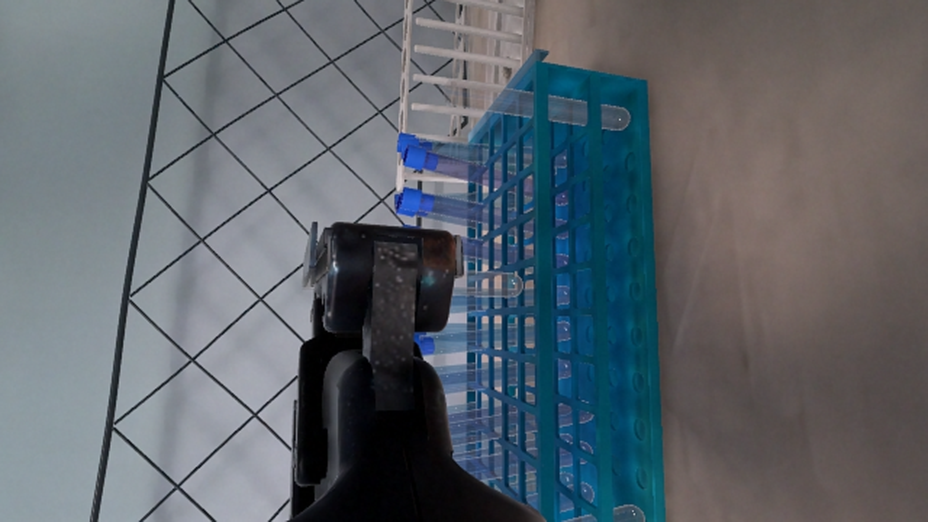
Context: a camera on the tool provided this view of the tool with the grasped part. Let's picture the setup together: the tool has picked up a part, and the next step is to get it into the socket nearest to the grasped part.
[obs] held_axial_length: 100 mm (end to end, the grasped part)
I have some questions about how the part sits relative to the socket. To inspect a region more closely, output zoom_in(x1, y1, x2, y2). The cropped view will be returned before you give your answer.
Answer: zoom_in(420, 190, 570, 340)
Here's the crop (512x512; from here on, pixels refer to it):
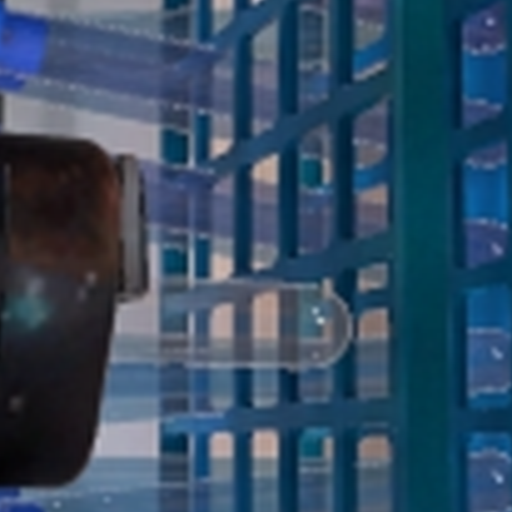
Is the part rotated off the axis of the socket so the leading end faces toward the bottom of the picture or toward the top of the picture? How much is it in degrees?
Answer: down, 1°
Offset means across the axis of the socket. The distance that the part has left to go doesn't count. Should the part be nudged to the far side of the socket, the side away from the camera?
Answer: No
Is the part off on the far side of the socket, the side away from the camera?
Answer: Yes
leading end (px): (347, 328)
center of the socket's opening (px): (366, 330)
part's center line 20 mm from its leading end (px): (214, 322)
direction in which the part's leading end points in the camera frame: [0.94, 0.06, 0.33]
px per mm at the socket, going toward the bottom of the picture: 7.2
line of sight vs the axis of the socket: 66°
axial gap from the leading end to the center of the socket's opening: 2 mm
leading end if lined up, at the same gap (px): (355, 330)
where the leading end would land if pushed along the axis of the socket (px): (357, 328)
